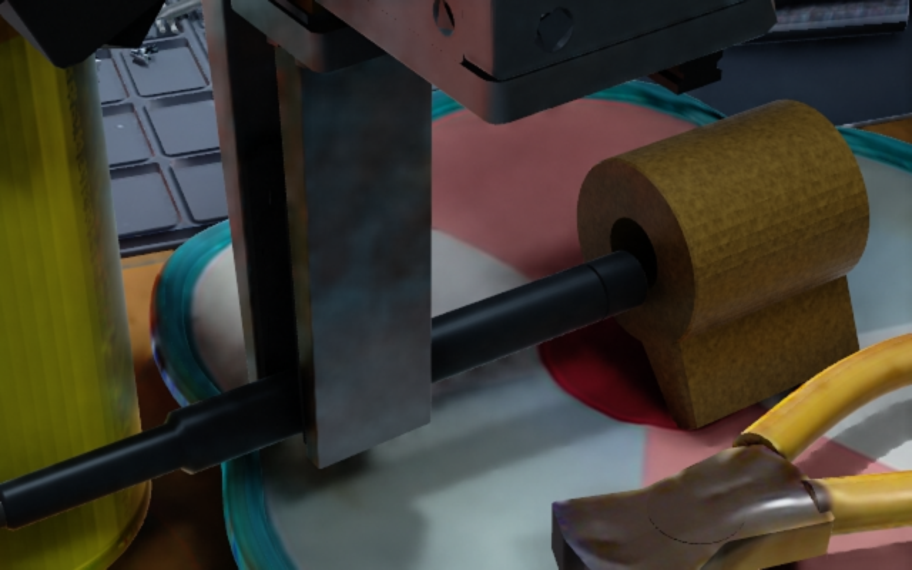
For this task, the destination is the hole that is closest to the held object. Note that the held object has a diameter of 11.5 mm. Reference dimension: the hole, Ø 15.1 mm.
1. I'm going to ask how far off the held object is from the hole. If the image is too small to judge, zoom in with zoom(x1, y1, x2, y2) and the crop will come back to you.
zoom(430, 150, 680, 400)
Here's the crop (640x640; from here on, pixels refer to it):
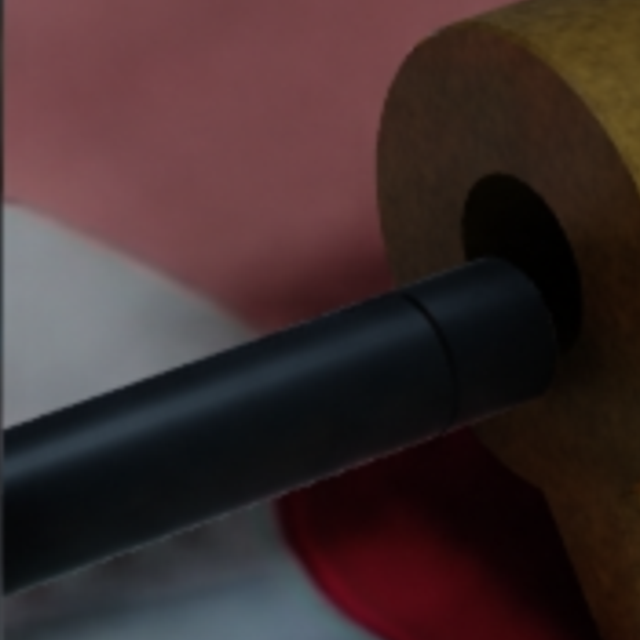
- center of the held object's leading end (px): (514, 326)
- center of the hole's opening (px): (521, 267)
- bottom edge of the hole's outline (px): (557, 360)
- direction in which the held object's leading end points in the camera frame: [0.83, -0.29, 0.47]
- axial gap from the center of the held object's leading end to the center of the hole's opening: 0.0011 m
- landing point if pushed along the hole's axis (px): (525, 322)
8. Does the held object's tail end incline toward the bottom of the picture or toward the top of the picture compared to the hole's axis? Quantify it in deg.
1° up
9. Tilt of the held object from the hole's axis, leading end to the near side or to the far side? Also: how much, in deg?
1° to the far side
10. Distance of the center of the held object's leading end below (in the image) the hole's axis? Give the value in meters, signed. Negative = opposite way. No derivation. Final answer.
+0.0041
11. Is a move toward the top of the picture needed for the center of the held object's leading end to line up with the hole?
yes
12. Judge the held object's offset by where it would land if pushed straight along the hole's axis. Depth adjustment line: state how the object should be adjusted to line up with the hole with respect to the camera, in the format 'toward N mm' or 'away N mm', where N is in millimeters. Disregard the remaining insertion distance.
toward 2.3 mm
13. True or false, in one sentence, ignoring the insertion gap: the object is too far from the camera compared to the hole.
True, it is too far from the camera.
